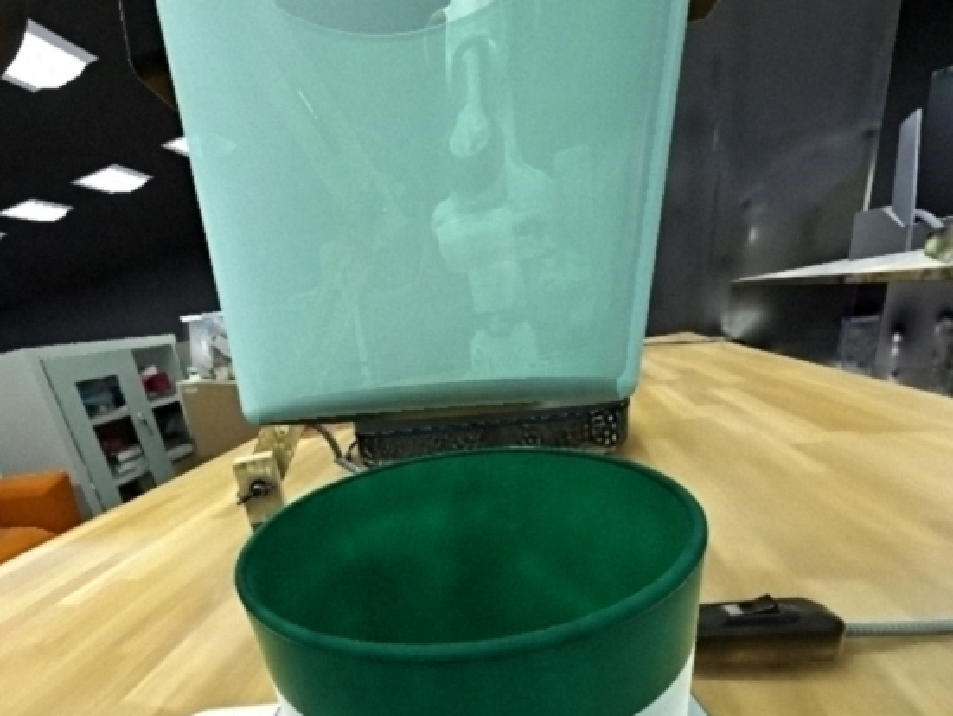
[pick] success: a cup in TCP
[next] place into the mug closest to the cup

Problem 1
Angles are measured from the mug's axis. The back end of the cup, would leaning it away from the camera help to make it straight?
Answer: No

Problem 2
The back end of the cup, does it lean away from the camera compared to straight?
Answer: Yes

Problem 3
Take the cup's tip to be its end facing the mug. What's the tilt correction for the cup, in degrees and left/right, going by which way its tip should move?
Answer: 6° right

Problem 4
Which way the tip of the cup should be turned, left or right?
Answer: It should be turned to the right.

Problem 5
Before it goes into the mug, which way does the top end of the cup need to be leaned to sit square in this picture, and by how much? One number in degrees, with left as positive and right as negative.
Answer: 6°
